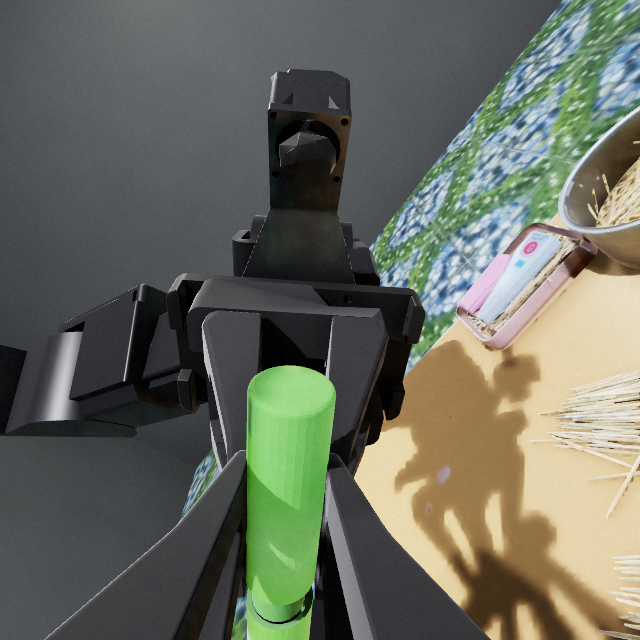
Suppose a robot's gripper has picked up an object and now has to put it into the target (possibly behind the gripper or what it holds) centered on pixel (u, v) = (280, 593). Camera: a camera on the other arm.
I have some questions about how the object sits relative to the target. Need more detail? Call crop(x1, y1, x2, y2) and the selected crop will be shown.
crop(140, 410, 370, 640)
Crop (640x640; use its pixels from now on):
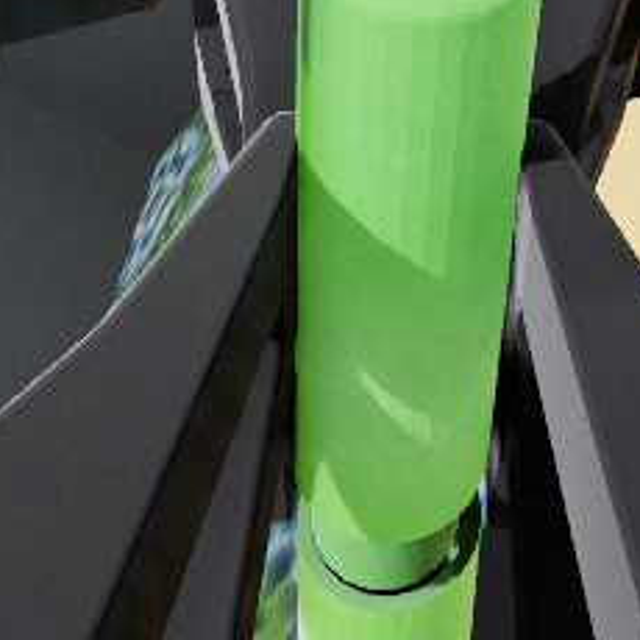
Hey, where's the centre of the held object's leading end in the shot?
[385, 512]
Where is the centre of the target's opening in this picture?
[389, 511]
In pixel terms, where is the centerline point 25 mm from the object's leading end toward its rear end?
[397, 335]
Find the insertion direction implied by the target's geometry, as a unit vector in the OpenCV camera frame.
[-0.07, 0.91, 0.42]
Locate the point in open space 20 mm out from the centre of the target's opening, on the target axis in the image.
[395, 379]
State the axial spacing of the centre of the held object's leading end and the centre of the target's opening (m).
0.0028
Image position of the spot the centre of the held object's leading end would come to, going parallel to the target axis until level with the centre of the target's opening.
[385, 529]
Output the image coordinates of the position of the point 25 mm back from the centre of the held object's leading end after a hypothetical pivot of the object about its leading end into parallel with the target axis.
[393, 339]
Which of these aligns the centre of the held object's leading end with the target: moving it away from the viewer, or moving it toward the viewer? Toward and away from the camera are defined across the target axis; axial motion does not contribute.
Away
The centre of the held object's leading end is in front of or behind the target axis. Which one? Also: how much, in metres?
0.0018 m in front
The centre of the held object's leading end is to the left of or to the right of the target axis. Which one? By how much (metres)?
0.0004 m left
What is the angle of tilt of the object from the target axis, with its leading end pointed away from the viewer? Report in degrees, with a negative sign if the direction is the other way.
-1
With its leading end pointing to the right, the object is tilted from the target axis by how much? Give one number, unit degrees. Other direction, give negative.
-1
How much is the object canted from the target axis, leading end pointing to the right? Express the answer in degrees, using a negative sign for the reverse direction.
-1
